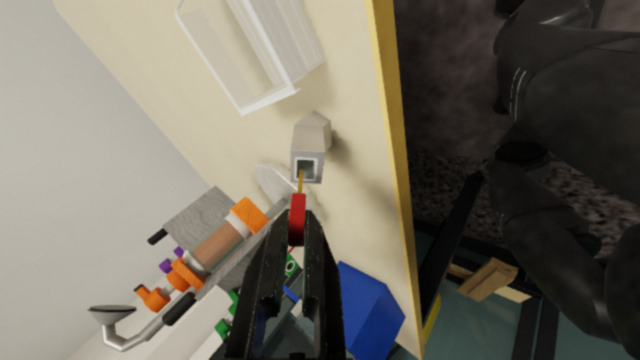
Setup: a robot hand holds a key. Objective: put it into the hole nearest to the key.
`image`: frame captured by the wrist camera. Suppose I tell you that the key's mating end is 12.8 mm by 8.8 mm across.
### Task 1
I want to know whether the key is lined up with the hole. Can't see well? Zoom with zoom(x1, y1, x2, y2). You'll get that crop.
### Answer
zoom(260, 130, 360, 230)
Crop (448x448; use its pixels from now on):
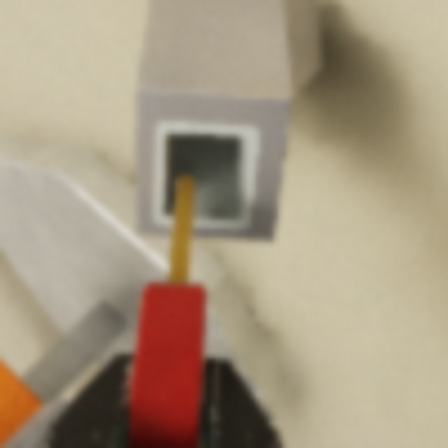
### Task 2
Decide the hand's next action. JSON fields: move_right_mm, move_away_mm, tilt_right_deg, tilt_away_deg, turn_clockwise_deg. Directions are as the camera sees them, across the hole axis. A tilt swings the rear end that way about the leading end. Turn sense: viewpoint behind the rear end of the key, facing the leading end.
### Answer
{"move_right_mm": 3.1, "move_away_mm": -2.3, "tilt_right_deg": 1, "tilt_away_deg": -2, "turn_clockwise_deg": 2}
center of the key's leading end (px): (186, 190)
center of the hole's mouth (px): (205, 178)
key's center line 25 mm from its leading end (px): (177, 293)
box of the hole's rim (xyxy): [163, 131, 249, 220]
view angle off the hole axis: 36°
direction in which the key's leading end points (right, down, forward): [-0.01, -0.66, 0.75]
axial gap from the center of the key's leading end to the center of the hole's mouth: 0.0009 m
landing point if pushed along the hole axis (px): (186, 187)
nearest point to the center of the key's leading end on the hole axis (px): (204, 181)
